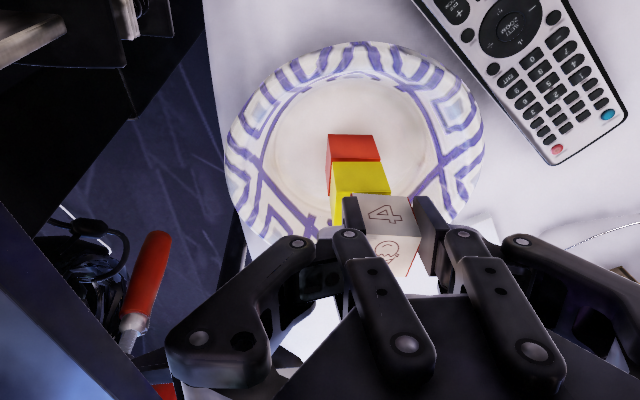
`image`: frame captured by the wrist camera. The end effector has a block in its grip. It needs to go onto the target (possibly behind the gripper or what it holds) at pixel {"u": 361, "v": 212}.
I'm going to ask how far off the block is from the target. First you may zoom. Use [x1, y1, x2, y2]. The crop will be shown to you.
[310, 110, 470, 270]
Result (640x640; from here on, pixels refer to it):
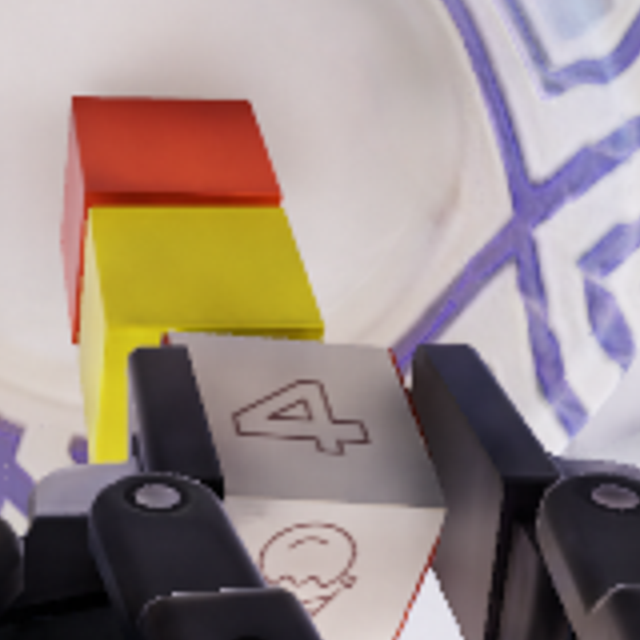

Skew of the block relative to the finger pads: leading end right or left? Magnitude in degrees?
Left, 2 degrees

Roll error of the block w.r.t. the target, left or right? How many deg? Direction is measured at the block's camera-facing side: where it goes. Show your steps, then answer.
Across its leading end, its midline runs from (142, 413) to (362, 428)
Matched to the target, that would run from (140, 422) to (365, 420)
So it's rolled about 5° right
So: Right, 5 degrees

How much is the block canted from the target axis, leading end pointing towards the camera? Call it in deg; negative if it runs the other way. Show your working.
Leading end at (253, 421)
20 mm back along its center line: (280, 531)
If it were straight, that would be at (281, 533)
The difference has a component of 1.6 px closer to the camera
At about 5.69 px/mm, that's 1.6 / 5.69 = 0.3 mm
Its rear end leans asin(0.3 / 20) = 1° that way, so its leading end points farther from the camera
So: -1

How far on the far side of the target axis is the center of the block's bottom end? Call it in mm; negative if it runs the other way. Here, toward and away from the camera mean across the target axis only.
-3.5

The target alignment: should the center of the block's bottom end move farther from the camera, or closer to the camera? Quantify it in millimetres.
Farther, 3.5 mm

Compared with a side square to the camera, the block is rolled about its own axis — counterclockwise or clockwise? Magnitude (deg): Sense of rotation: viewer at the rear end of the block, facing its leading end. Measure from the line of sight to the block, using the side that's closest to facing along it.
Clockwise, 23 degrees

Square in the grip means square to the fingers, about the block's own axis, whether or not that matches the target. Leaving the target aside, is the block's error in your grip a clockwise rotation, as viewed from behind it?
Yes

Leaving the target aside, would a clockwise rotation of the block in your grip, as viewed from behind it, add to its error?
Yes

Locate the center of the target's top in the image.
(205, 411)

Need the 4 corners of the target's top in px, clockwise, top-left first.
(105, 328), (327, 326), (296, 486), (93, 490)

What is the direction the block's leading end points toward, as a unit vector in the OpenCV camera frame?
[-0.04, -0.63, 0.78]

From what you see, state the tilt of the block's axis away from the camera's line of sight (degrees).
43 degrees

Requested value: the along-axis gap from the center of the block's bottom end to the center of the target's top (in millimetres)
7.6 mm

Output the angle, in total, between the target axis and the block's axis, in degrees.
1 degree
